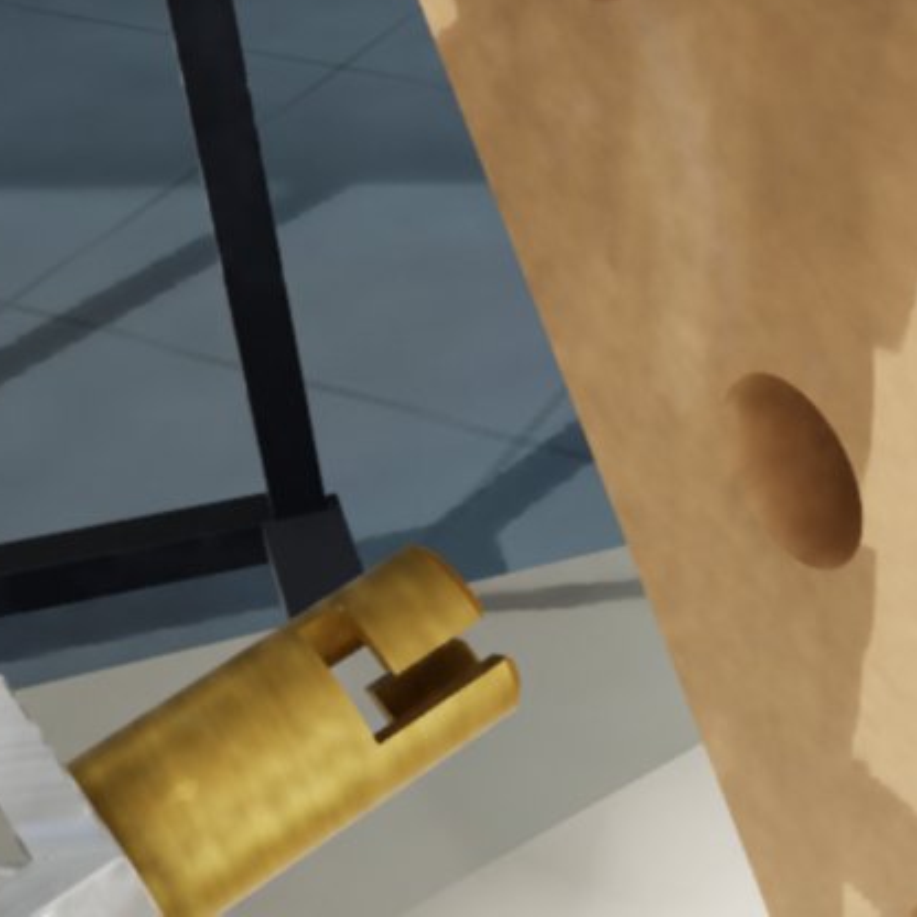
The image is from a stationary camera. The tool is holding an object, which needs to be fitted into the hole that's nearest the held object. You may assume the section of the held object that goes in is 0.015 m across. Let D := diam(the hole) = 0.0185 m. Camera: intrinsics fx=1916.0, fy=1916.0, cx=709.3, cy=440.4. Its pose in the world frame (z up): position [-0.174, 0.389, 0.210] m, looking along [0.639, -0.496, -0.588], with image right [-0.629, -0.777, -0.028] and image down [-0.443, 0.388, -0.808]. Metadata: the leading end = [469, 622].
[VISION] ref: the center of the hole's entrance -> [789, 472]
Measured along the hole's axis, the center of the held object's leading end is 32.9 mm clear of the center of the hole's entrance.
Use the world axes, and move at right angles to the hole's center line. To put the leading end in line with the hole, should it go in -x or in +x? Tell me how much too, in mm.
+x, 0.6 mm

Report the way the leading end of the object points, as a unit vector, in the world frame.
[-0.03, -0.98, 0.18]

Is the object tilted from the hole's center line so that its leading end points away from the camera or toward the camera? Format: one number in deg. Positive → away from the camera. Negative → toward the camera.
-8

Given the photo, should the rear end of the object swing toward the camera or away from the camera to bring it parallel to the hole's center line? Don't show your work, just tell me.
Toward

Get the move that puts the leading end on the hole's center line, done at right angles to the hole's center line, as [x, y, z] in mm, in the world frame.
[0.6, 0.0, -2.3]

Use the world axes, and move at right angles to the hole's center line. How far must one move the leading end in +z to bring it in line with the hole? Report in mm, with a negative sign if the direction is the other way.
-2.3

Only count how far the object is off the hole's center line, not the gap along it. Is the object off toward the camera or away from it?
toward

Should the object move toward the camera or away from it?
away

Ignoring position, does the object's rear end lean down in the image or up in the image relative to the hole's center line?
Down

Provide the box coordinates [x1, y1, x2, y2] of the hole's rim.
[721, 372, 862, 569]

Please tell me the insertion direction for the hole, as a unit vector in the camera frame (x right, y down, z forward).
[0.78, -0.39, 0.50]

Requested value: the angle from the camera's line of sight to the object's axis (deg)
77°

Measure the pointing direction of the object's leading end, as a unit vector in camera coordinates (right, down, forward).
[0.78, -0.51, 0.37]

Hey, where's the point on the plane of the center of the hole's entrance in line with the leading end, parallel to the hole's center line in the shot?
[794, 453]

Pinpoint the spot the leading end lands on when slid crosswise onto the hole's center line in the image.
[467, 640]
